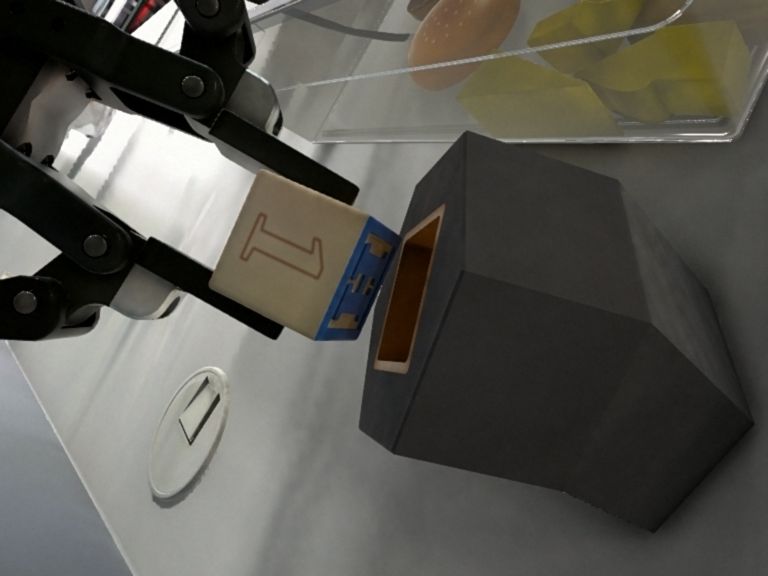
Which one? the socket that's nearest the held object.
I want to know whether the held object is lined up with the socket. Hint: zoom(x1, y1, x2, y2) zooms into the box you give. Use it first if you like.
zoom(220, 150, 510, 440)
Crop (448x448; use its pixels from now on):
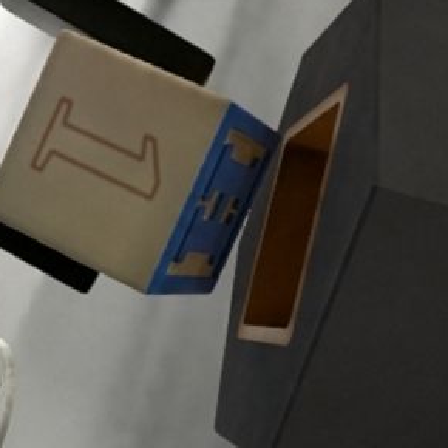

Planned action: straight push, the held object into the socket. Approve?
No. Swing the held object's tail end 9.1 degrees down in the image and 26.1 degrees closer to the camera, pivoting on its leading end. Turn it 10.3 degrees counterclockwise, as seen from its tail end. Then guide it straight in.

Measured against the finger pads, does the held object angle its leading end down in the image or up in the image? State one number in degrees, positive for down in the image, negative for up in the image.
-2.8

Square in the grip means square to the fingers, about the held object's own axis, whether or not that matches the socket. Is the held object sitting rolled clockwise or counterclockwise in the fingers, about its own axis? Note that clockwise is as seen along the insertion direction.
clockwise

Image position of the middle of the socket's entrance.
[286, 222]

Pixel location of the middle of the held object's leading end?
[222, 208]

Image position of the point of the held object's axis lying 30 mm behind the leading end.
[65, 136]

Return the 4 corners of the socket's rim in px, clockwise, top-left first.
[285, 141], [341, 97], [288, 328], [241, 326]

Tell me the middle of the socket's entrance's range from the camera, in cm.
14.3 cm

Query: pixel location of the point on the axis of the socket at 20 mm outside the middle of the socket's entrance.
[164, 189]

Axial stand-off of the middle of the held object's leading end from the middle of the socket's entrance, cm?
1.05 cm

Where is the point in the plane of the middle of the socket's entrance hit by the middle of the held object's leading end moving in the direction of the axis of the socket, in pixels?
[286, 225]

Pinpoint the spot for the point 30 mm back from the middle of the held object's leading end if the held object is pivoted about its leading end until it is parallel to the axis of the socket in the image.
[31, 157]
